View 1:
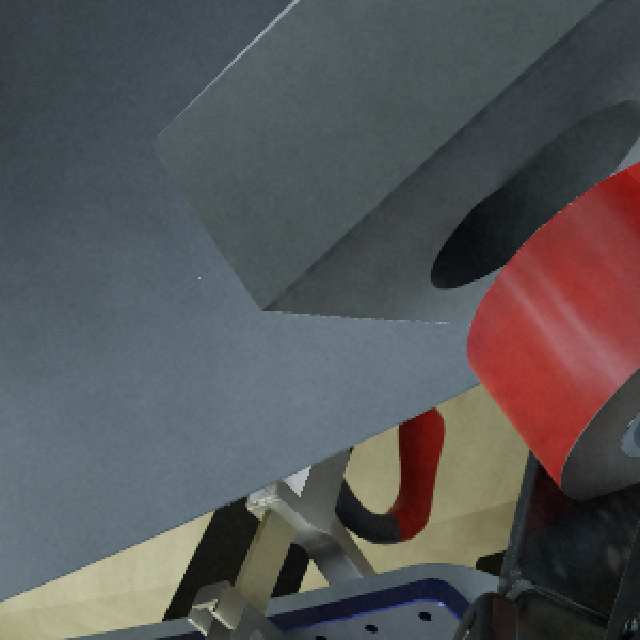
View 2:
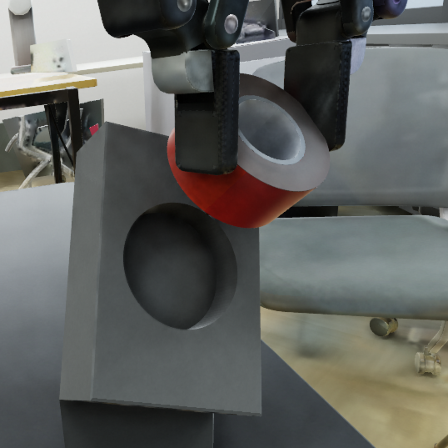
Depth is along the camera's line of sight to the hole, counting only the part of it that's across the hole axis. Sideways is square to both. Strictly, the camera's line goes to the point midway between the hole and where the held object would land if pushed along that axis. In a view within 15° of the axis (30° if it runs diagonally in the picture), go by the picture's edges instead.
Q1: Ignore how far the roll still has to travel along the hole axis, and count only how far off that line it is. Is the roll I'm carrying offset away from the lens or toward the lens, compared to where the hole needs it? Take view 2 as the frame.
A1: It's offset away from the lens.
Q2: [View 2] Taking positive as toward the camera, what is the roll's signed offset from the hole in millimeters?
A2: -20.2 mm
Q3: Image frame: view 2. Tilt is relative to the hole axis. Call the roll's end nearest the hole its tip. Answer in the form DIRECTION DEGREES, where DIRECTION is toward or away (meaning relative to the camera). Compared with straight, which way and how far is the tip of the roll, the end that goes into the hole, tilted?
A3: toward 9
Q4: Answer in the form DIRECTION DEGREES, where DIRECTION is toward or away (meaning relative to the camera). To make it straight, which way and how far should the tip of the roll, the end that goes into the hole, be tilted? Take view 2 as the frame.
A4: away 9
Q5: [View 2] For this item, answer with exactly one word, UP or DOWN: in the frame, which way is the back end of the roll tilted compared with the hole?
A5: UP
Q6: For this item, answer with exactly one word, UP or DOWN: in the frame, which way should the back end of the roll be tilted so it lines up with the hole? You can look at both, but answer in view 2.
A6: DOWN
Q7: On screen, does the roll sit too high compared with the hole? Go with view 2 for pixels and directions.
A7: Yes
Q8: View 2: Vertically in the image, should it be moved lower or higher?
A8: Lower
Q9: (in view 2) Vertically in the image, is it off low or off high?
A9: High
